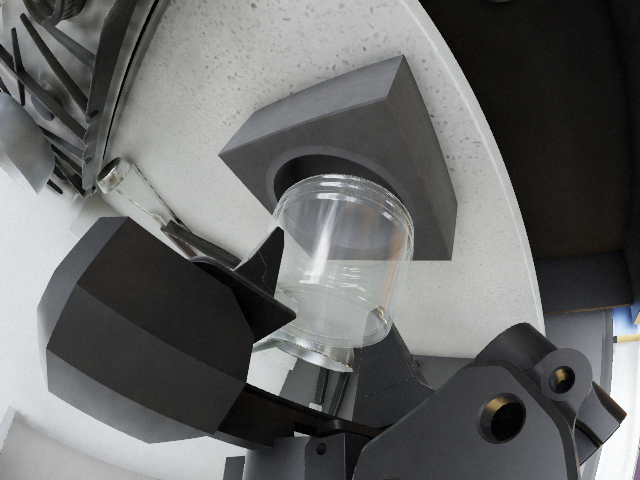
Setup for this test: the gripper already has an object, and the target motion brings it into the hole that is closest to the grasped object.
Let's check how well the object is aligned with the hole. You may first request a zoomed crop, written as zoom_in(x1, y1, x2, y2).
zoom_in(180, 50, 480, 350)
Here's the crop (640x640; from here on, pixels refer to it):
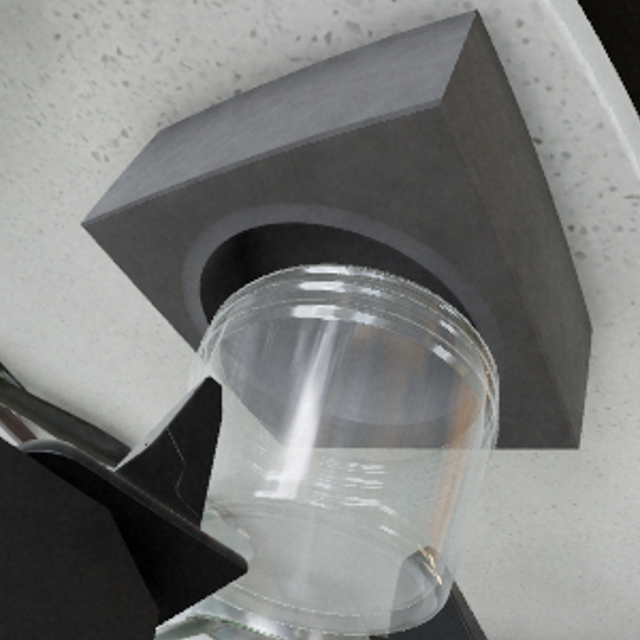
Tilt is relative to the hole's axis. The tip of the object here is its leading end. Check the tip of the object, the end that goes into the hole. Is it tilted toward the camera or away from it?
Away from it
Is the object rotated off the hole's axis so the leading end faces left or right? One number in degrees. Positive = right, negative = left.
-5
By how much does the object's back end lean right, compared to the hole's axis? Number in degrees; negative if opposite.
5
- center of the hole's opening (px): (335, 338)
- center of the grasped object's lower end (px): (350, 378)
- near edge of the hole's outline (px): (371, 238)
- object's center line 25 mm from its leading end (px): (332, 448)
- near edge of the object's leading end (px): (393, 272)
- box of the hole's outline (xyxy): [200, 222, 483, 425]
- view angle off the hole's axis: 54 degrees
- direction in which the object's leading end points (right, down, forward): [0.23, -0.75, 0.62]
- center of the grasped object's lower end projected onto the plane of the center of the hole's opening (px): (358, 356)
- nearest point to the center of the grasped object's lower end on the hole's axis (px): (325, 361)
